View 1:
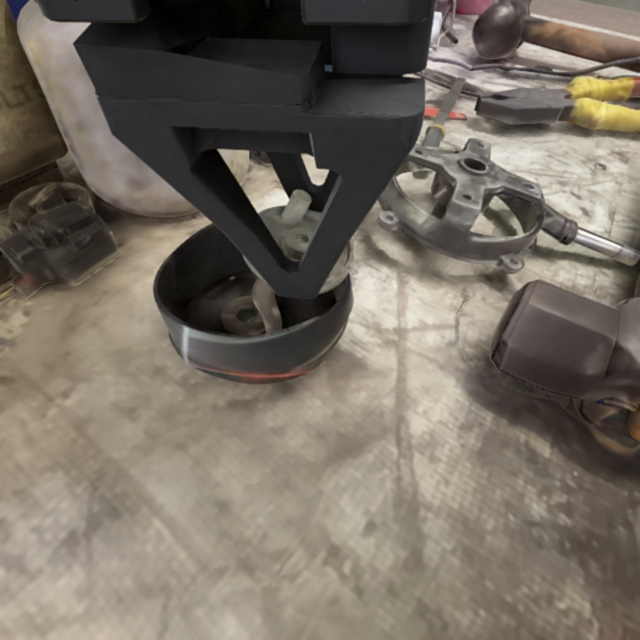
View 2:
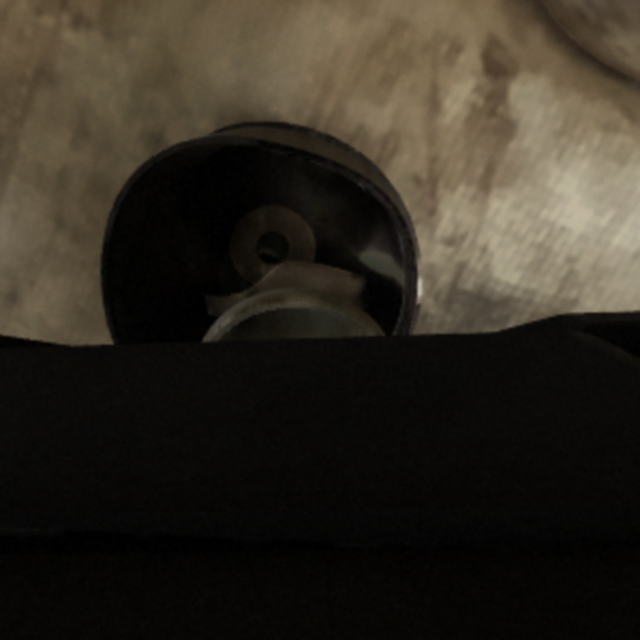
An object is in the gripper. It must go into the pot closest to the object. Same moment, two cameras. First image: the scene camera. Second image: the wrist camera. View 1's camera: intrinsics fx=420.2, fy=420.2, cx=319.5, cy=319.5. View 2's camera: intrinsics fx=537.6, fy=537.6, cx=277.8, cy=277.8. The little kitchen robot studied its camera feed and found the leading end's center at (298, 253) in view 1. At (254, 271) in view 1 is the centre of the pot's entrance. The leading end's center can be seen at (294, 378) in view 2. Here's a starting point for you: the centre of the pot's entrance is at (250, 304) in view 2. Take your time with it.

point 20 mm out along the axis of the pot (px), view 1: (249, 229)
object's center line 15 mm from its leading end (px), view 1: (304, 223)
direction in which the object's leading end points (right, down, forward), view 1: [-0.20, 0.60, 0.77]
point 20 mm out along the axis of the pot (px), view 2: (241, 335)
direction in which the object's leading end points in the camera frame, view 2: [0.06, -0.39, 0.92]
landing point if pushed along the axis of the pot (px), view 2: (294, 369)
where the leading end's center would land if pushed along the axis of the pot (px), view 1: (298, 262)
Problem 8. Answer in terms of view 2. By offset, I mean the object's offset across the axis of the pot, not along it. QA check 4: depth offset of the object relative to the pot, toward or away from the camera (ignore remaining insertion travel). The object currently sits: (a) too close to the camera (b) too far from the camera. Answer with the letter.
b
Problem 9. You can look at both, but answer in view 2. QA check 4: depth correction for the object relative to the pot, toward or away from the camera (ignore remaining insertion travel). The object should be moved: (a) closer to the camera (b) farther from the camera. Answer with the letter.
a
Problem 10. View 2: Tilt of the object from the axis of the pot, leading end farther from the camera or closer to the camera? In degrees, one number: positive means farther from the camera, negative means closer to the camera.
-10
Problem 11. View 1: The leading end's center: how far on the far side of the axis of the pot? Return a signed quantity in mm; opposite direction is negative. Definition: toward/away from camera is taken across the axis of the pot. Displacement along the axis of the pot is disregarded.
5
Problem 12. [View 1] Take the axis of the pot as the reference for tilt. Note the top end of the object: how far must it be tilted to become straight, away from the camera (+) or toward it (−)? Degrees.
4°
